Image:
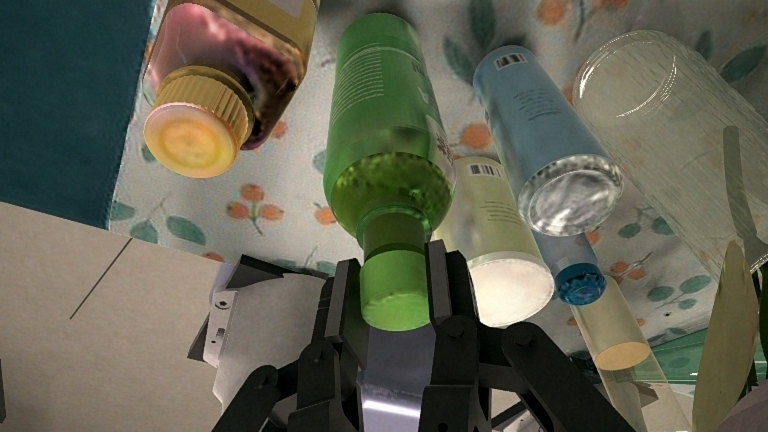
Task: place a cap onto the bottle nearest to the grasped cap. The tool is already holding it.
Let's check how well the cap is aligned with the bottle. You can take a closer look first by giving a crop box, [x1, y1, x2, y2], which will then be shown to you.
[350, 210, 460, 320]
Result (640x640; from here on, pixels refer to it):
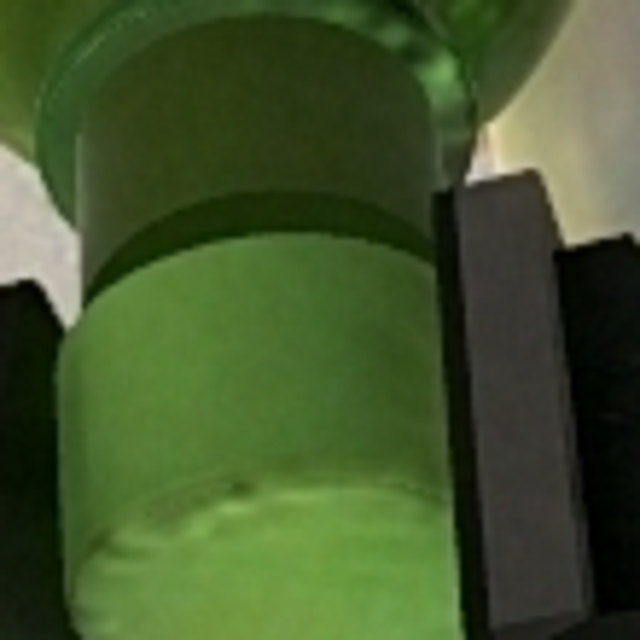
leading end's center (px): (274, 364)
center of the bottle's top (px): (271, 324)
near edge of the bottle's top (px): (260, 189)
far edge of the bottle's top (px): (281, 446)
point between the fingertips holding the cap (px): (273, 395)
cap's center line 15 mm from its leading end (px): (291, 561)
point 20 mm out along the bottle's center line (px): (291, 565)
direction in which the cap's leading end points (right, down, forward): [-0.05, -0.75, 0.66]
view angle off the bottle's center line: 49°
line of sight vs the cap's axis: 56°
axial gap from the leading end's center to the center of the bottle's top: 3.7 mm
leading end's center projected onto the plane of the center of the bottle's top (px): (271, 323)
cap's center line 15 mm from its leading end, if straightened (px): (289, 547)

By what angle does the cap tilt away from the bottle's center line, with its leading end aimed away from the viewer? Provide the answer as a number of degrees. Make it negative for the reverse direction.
-6
